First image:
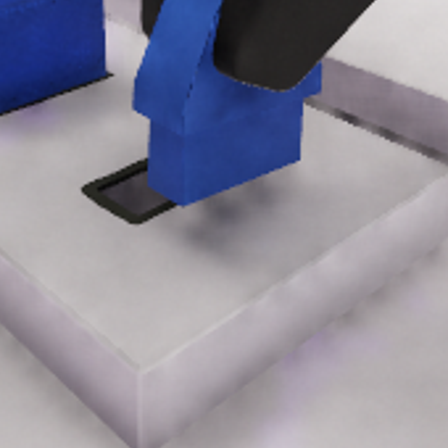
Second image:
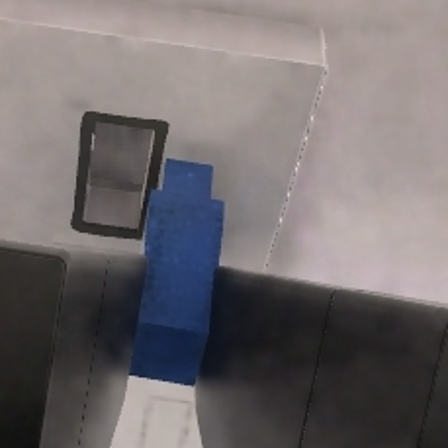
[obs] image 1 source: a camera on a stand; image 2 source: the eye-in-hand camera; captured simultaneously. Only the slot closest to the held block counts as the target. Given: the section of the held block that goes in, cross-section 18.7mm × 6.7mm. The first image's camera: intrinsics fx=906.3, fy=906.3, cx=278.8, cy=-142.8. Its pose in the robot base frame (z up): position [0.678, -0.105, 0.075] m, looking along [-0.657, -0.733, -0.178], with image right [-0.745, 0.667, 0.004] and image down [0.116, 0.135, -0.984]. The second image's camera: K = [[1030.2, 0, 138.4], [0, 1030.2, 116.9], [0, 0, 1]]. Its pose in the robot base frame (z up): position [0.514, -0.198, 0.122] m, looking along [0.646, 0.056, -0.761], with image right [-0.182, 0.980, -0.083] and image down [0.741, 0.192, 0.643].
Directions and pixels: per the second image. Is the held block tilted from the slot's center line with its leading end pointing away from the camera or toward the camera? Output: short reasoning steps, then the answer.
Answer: Leading end at [178, 213]
20 mm back along its center line: [170, 317]
If it were straight, that would be at [170, 326]
The difference has a component of 8.5 px toward the camera
At about 5.06 px/mm, that's 8.5 / 5.06 = 1.7 mm
Its back end leans asin(1.7 / 20) = 5° that way, so its leading end points away from the camera
Answer: Away

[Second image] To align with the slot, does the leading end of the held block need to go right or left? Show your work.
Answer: Leading end at [178, 213], slot at [117, 179]
Gap along the axis ≈ 3.8 mm
Pushed straight in, it lands at [180, 194]
Its miss has a component of 64.2 px right
Scale that way ≈ 6.97 px/mm
Offset = 64.2 / 6.97 = 9.2 mm
Answer: Left

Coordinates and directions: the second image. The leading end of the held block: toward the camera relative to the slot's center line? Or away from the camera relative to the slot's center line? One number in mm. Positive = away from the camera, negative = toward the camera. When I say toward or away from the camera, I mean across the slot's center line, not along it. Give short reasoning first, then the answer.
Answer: The second image: leading end at [178, 213], slot at [117, 179]
The first image: leading end at [226, 172], slot at [183, 170]
Let g be the gap along the axis, d the offset away from the second image's camera, and s the offset to the right in the second image
s ≈ 9.2 mm
In the second image it looks 3.4 mm out along the axis: 0.7 g + 0.72 d - 0.03 s = 3.4
In the first image it looks -0.5 mm out along the axis: 0.87 g - 0.32 d - 0.36 s = -0.5
Solving: g = 3.8 mm, d = 1.4 mm
Answer: 1.4
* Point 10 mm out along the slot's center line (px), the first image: [182, 95]
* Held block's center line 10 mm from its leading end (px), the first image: [230, 90]
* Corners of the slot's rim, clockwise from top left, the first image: [94, 188], [221, 131], [265, 153], [137, 217]
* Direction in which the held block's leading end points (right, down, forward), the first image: [-0.05, 0.99, 0.11]
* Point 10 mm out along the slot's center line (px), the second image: [109, 230]
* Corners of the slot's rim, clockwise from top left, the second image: [93, 120], [156, 129], [138, 233], [81, 225]
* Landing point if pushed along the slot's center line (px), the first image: [226, 202]

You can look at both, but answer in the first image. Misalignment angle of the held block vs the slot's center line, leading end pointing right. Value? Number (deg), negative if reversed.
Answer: -3

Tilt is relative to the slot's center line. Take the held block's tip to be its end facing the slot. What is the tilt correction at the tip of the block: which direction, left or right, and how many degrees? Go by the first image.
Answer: Right, 3°

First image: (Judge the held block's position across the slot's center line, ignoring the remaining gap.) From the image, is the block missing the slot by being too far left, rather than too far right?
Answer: No

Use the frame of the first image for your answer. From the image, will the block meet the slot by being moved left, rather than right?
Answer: Yes
